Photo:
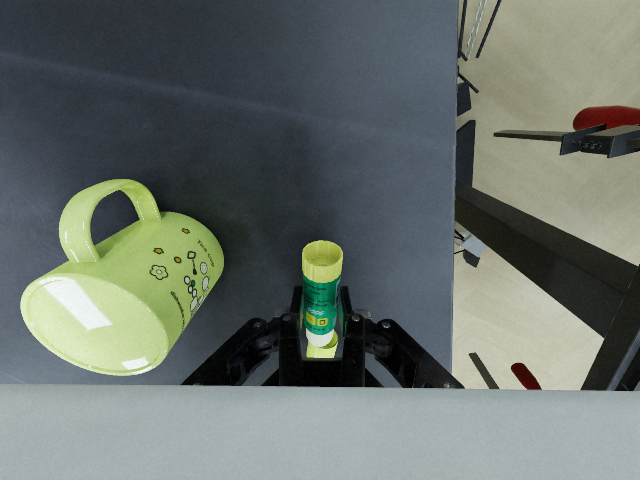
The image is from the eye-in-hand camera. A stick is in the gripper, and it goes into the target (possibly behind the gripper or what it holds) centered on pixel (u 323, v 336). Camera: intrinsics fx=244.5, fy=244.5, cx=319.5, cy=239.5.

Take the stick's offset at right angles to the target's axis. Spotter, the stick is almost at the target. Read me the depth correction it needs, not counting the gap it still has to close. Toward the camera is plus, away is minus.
-8.9 mm
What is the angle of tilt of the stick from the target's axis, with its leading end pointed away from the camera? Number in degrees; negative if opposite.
+13
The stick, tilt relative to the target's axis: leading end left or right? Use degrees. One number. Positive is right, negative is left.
+5
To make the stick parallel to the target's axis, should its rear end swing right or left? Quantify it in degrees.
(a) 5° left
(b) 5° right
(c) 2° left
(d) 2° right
b
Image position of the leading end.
(319, 335)
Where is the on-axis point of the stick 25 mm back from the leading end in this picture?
(320, 320)
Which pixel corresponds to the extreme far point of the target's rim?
(325, 327)
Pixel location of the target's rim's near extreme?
(321, 347)
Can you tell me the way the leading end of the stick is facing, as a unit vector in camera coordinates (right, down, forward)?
[-0.02, 0.79, 0.61]
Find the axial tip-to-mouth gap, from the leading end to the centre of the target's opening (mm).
10.2
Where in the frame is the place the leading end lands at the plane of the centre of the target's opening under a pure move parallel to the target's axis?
(318, 342)
